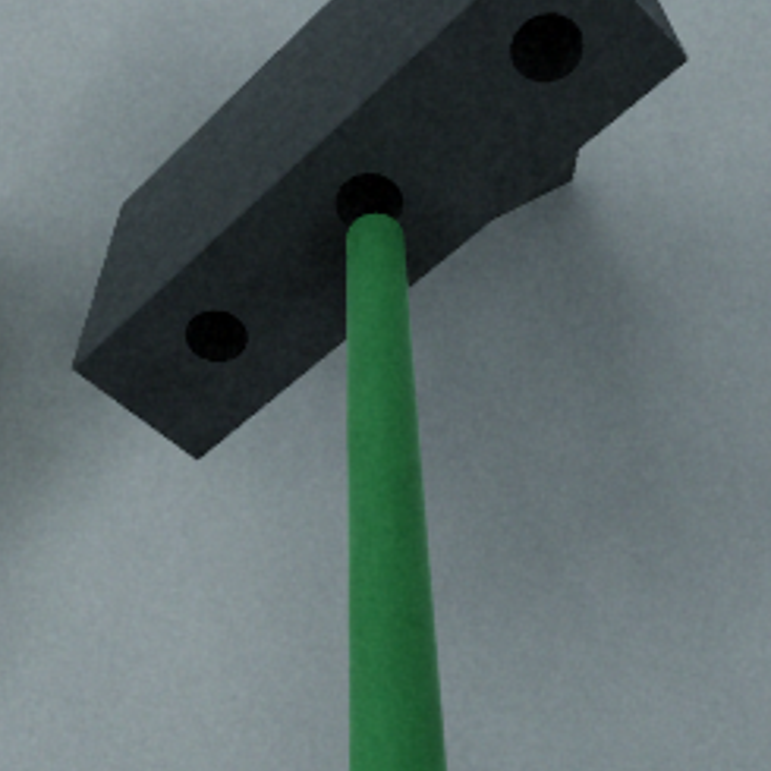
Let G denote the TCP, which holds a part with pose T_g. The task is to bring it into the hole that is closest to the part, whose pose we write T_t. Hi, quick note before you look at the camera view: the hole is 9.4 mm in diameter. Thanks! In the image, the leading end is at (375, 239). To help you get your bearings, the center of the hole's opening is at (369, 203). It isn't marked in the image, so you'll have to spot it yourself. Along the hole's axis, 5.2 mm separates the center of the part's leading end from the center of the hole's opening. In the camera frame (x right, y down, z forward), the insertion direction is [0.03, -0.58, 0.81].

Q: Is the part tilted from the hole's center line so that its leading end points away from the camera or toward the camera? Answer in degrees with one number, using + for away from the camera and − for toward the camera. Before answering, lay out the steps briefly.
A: Leading end at (375, 239)
50 mm back along its center line: (384, 463)
If it were straight, that would be at (378, 477)
The difference has a component of 13.7 px toward the camera
At about 7.24 px/mm, that's 13.7 / 7.24 = 1.9 mm
Its rear end leans asin(1.9 / 50) = 2° that way, so its leading end points away from the camera
Answer: 2
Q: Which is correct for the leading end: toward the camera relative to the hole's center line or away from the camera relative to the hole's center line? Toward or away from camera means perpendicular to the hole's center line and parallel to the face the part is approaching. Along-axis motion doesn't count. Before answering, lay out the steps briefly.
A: Leading end at (375, 239), hole at (369, 203)
Gap along the axis ≈ 5.2 mm
Pushed straight in, it lands at (374, 220)
Its miss has a component of 17.0 px away from the camera
Scale that way ≈ 6.3 px/mm
Offset = 17.0 / 6.3 = 2.7 mm
Answer: Away
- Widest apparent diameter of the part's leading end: 57 px
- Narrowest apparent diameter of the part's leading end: 51 px
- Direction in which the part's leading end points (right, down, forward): [0.01, -0.55, 0.83]
